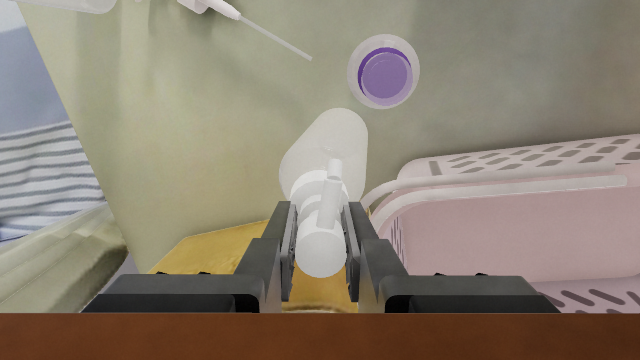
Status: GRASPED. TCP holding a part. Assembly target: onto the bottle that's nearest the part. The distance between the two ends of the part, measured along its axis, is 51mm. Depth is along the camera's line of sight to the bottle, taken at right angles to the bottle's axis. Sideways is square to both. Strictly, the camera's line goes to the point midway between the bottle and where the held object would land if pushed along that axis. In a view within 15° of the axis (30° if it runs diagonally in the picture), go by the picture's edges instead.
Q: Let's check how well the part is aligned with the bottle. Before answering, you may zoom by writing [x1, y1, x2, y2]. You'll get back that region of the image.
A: [200, 110, 390, 300]
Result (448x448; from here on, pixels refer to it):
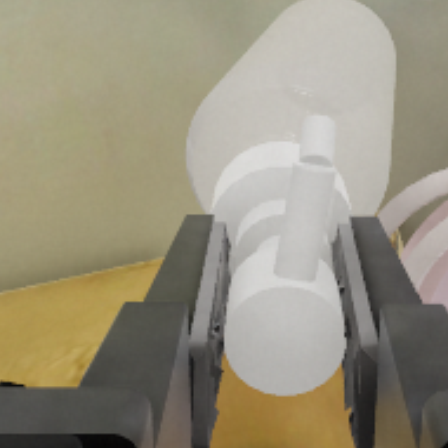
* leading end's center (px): (280, 205)
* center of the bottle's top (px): (277, 183)
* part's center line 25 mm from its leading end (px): (283, 255)
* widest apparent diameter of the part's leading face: 135 px
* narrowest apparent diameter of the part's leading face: 128 px
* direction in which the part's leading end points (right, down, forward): [-0.02, -0.26, 0.96]
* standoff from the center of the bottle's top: 18 mm
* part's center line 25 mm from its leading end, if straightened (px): (257, 265)
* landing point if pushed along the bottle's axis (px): (293, 172)
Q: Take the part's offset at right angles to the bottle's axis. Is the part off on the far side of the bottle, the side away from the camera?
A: No
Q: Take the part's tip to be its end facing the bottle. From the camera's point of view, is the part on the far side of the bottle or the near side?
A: The near side
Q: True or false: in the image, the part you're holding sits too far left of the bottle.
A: False
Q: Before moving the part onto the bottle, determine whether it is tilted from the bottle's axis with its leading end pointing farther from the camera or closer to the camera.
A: farther
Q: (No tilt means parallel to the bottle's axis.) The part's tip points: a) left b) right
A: a
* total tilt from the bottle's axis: 10°
